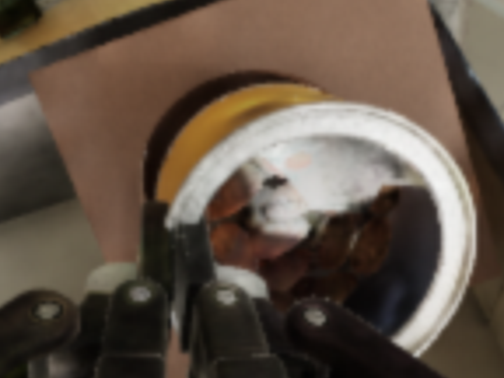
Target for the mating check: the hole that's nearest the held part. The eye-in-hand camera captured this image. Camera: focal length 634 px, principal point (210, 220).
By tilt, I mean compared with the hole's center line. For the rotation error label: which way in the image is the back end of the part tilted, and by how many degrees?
Right, 5°
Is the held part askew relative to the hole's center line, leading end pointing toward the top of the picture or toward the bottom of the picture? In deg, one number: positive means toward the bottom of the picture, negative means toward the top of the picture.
-6
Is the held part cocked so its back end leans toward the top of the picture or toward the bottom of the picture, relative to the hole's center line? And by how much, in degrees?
6 degrees down
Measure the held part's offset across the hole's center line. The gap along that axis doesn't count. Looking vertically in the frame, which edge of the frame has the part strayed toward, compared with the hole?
The bottom edge
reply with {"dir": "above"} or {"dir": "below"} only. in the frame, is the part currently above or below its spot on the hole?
{"dir": "below"}
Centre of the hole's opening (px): (257, 188)
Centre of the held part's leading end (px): (273, 201)
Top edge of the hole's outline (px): (259, 67)
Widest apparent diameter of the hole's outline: 235 px
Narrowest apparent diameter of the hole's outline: 228 px
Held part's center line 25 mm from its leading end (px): (291, 223)
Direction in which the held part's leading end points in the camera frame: [-0.14, -0.31, 0.94]
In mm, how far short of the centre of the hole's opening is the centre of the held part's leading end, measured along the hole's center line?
Unclear when looking along the axis: roughly 0 to 19 mm. A look from the side would settle it.
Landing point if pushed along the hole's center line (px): (270, 198)
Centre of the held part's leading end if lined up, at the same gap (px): (259, 191)
